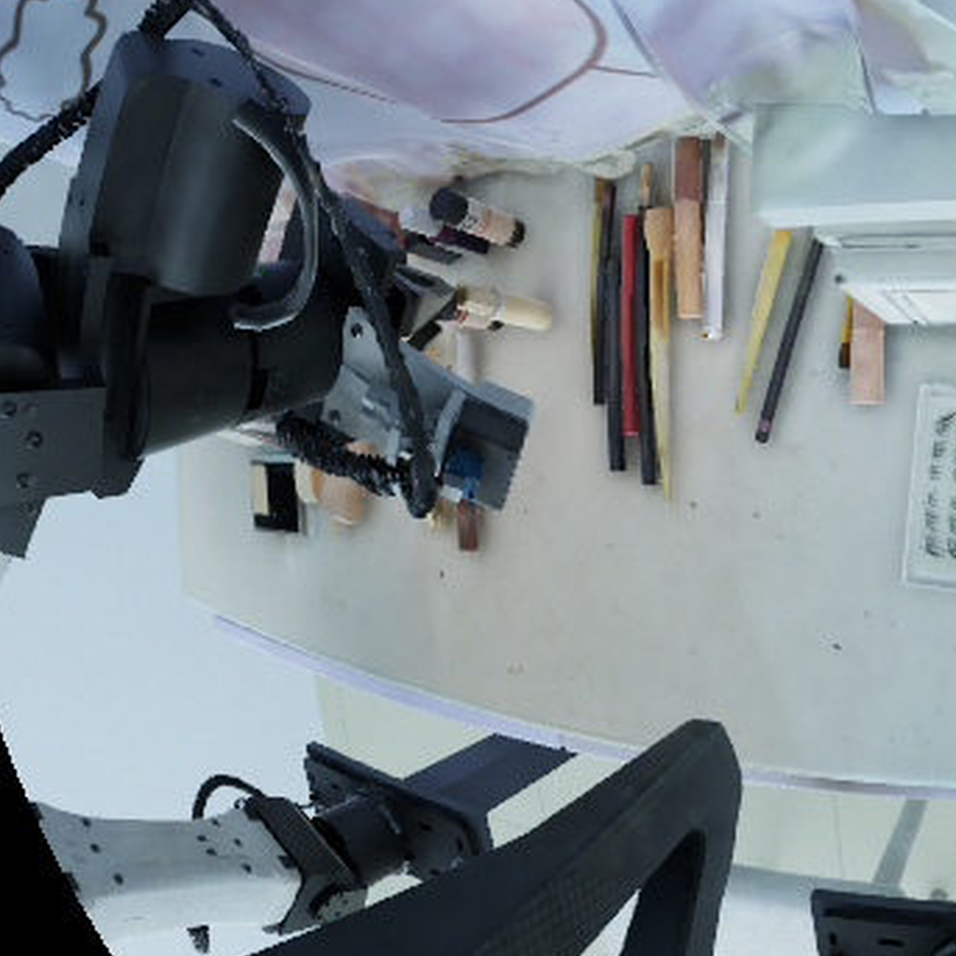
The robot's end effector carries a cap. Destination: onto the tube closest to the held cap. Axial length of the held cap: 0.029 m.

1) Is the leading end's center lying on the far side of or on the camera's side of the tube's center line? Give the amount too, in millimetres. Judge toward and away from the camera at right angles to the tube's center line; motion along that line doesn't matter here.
Unclear from this view: probably between 1.0 mm to the camera's side and 9.0 mm to the far side. I'd look again from closer, or from another side.

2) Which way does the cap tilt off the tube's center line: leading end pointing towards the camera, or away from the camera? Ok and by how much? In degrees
Hard to tell from this view: somewhere between 25 degrees towards and 4 degrees away. I'd look again from closer, or from another side.

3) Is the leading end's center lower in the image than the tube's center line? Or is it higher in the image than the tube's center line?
Lower

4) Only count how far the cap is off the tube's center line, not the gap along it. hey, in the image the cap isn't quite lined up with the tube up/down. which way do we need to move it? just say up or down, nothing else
up

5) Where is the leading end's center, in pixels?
[449, 304]

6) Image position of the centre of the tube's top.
[460, 295]

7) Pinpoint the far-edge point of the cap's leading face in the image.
[441, 301]

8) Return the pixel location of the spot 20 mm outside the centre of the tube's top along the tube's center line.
[435, 288]

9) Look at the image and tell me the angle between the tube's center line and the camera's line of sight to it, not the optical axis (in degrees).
45

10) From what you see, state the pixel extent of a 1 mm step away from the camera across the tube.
1.2

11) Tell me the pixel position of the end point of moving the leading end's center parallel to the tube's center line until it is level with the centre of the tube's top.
[455, 305]
